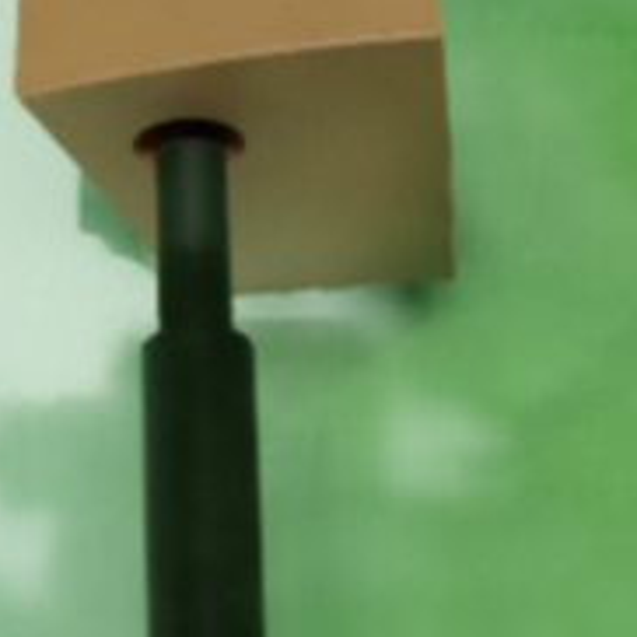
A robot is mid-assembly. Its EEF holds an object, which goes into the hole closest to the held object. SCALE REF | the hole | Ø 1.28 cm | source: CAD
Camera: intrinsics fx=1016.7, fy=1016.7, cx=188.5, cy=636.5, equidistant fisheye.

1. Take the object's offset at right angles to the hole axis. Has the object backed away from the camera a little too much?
No
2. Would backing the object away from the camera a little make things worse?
No
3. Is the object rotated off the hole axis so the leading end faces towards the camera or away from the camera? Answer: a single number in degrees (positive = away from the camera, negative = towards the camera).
2
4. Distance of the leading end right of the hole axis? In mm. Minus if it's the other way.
0.1
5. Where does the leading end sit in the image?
(190, 151)
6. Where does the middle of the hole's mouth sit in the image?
(189, 145)
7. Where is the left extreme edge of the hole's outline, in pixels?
(132, 147)
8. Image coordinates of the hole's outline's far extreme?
(189, 169)
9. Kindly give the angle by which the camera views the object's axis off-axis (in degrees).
60 deg
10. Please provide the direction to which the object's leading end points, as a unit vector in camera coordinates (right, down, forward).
[-0.03, -1.00, 0.04]
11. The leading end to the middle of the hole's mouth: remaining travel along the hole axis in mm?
3.8 mm
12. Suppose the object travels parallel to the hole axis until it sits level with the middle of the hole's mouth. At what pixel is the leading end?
(189, 122)
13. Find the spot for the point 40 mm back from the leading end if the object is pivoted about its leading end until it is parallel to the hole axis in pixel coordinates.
(200, 511)
